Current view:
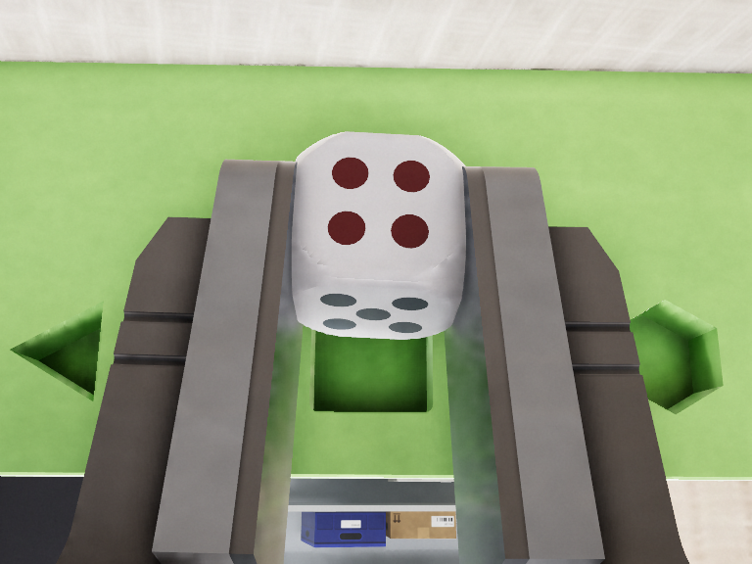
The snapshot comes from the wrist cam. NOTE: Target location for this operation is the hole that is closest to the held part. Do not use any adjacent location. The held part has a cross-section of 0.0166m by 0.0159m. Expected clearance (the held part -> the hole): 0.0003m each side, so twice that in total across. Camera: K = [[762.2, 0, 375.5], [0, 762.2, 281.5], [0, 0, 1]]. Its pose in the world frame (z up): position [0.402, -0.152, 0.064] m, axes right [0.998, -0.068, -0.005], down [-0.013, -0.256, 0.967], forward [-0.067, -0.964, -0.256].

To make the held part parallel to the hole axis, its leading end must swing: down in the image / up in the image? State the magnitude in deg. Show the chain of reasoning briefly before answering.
Leading end at (374, 273)
10 mm back along its center line: (377, 233)
If it were straight, that would be at (376, 246)
The difference has a component of 13.0 px up in the image
At about 9.6 px/mm, that's 13.0 / 9.6 = 1.4 mm
Its tail end leans asin(1.4 / 10) = 8° that way, so its leading end points down in the image
Answer: Up, 8°
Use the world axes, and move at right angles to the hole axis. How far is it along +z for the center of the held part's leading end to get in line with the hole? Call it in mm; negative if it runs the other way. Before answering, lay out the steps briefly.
Move right ≈ 0.1 mm, along [1.00, -0.09, 0.00]
Move down in the image ≈ 4.8 mm, along [0.00, 0.00, 1.00]
z: 0.1 × 0.0 + 4.8 × 1.0 = 4.8 mm
Answer: 4.8
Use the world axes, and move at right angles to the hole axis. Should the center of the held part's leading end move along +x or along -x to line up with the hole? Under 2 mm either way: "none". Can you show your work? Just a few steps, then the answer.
Move right ≈ 0.1 mm, along [1.00, -0.09, 0.00]
Move down in the image ≈ 4.8 mm, along [0.00, 0.00, 1.00]
x: 0.1 × 1.0 + 4.8 × 0.0 = 0.1 mm
Answer: none
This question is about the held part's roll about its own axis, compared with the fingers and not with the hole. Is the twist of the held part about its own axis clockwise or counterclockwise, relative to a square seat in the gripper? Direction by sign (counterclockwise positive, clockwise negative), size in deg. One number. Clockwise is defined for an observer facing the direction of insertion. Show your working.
Across its leading end, its midline runs from (300, 269) to (448, 277)
Square in the fingers, that would run from (300, 271) to (448, 275)
So it's rolled about 2° clockwise
Answer: -2
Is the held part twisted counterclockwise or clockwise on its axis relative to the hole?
Clockwise
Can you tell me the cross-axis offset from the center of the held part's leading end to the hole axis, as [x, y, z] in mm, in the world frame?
[0.1, 0.0, 4.8]
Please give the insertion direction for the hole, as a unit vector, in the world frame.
[-0.09, -1.00, 0.00]
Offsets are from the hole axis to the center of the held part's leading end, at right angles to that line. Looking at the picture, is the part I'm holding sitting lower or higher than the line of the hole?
higher
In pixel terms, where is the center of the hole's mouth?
(371, 353)
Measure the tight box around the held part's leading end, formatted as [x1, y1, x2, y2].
[298, 209, 448, 342]
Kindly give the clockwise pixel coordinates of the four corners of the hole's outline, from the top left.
(312, 295), (431, 297), (433, 412), (309, 411)
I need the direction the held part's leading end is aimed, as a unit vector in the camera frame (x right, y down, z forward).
[-0.03, 0.38, 0.92]
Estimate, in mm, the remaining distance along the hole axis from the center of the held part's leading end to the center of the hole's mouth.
Hard to tell when looking along the axis: roughly 21 to 33 mm. A look from the side would help.
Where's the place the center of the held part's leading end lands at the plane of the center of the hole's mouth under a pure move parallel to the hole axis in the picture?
(371, 319)
